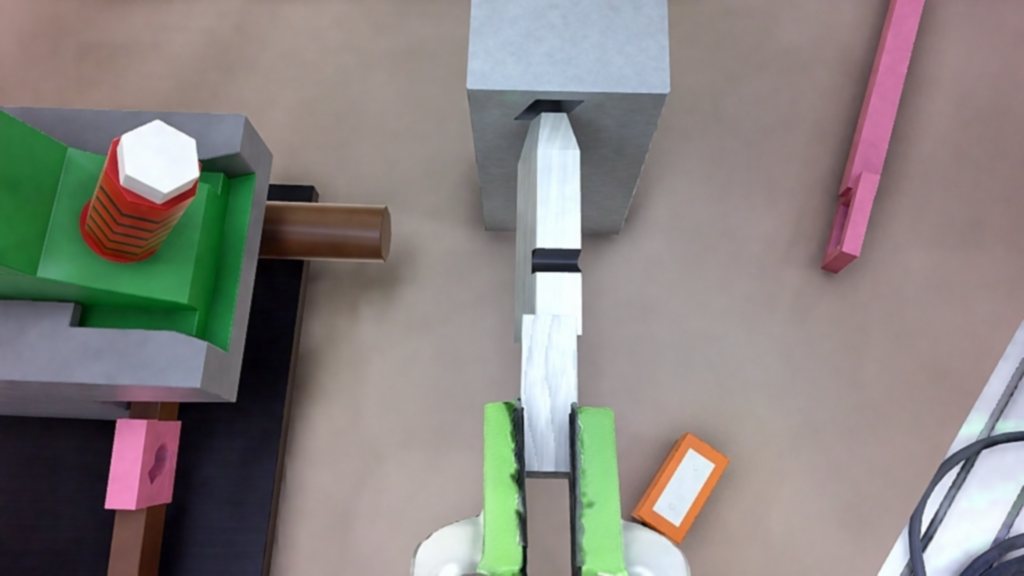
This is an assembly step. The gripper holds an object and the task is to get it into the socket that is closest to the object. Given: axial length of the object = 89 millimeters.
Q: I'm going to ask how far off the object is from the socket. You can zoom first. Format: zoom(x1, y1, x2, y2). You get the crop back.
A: zoom(400, 50, 660, 310)
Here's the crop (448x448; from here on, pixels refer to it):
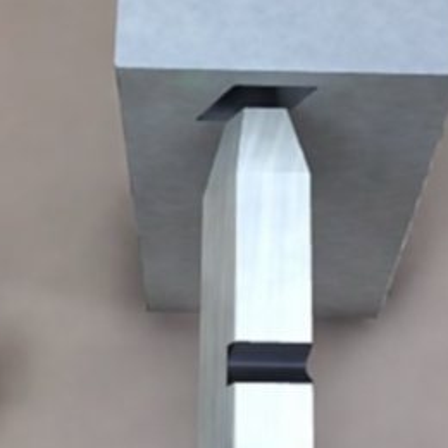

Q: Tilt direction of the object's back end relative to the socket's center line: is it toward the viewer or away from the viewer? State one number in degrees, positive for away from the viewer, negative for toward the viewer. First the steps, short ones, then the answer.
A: If it were straight, the object would be seen about 60° from end-on
It's seen about 57° from end-on
Its back end leans 60 - 57 = 3° toward the viewer, so its leading end points away from the viewer
=> -3

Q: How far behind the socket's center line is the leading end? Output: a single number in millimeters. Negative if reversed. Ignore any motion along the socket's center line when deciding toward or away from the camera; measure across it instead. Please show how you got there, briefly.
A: Leading end at (256, 115), socket at (255, 104)
Gap along the axis ≈ 0.9 mm
Pushed straight in, it lands at (256, 109)
Its miss has a component of 5.3 px away from the viewer
Scale that way ≈ 3.53 px/mm
Offset = 5.3 / 3.53 = 1.5 mm
=> 1.5

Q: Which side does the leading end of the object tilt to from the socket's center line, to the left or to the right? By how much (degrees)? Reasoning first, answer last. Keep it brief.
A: Leading end at (256, 115)
30 mm back along its center line: (255, 299)
If it were straight, that would be at (251, 304)
The difference has a component of 3.1 px to the right
At about 7.14 px/mm, that's 3.1 / 7.14 = 0.4 mm
Its back end leans asin(0.4 / 30) = 1° that way, so its leading end points to the left
=> 1° left
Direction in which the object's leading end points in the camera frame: [0.02, -0.94, 0.34]
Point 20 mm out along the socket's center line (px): (252, 228)
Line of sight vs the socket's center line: 60°
